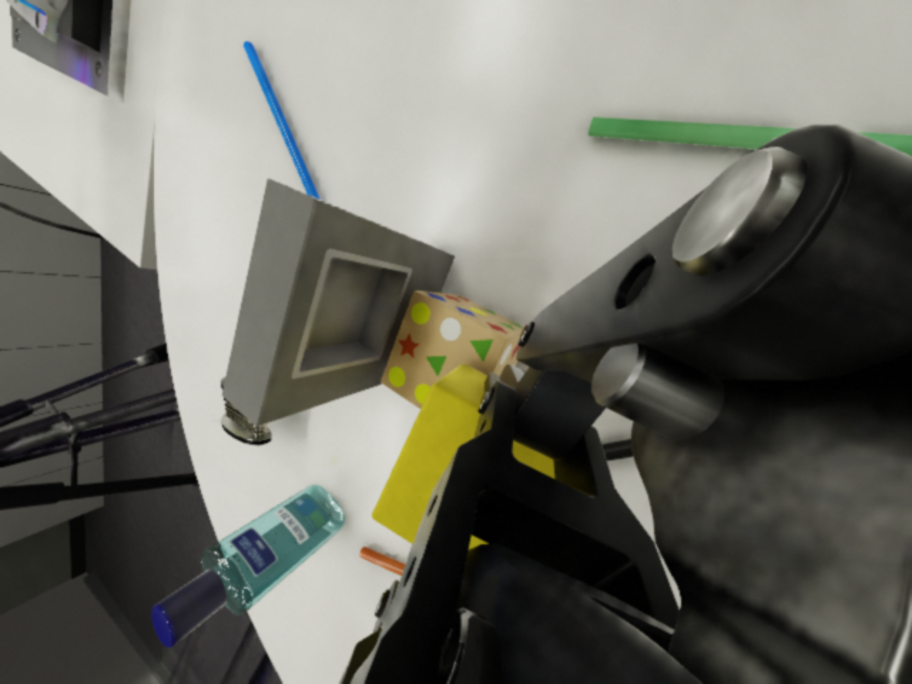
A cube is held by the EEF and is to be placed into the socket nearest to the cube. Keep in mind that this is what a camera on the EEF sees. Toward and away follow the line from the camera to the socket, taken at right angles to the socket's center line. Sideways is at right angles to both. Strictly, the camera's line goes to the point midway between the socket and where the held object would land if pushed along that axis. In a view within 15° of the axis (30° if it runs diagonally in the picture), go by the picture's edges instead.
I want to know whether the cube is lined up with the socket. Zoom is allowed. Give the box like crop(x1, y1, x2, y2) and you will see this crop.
crop(110, 240, 510, 640)
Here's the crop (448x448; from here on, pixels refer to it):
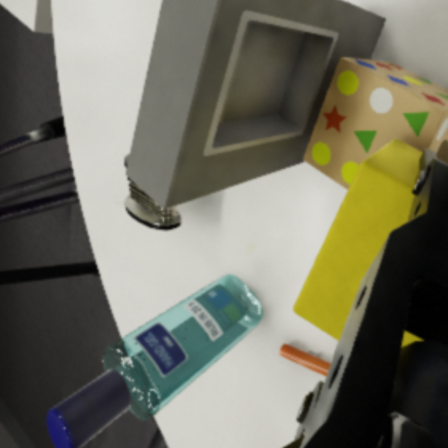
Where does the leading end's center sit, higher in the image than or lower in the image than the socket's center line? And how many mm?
lower, 23.9 mm
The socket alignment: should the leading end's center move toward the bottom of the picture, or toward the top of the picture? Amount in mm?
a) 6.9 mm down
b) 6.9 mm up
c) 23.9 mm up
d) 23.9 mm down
c
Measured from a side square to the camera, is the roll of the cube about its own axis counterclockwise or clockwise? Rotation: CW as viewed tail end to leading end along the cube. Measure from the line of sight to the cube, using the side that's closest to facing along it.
counterclockwise
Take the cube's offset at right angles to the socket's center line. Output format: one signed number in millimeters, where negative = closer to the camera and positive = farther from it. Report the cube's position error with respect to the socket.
-2.4
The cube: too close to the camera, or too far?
Too close
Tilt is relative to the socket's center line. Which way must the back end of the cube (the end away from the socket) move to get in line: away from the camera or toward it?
Toward it
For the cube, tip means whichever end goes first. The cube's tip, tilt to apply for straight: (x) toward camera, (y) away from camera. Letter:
y
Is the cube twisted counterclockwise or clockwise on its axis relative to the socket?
clockwise
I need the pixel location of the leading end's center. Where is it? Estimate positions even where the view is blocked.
(351, 208)
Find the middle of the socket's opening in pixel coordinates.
(279, 86)
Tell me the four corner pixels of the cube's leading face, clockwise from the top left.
(360, 160), (394, 137), (346, 238), (289, 312)
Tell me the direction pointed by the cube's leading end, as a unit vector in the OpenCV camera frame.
[-0.88, -0.44, 0.16]
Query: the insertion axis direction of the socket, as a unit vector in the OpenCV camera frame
[-0.83, -0.46, 0.33]
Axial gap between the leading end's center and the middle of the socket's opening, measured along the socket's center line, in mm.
56.1 mm
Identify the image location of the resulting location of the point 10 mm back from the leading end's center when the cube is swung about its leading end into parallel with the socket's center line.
(375, 225)
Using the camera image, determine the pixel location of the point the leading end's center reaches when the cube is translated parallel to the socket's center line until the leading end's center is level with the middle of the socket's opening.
(241, 132)
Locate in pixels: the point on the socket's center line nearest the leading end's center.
(389, 152)
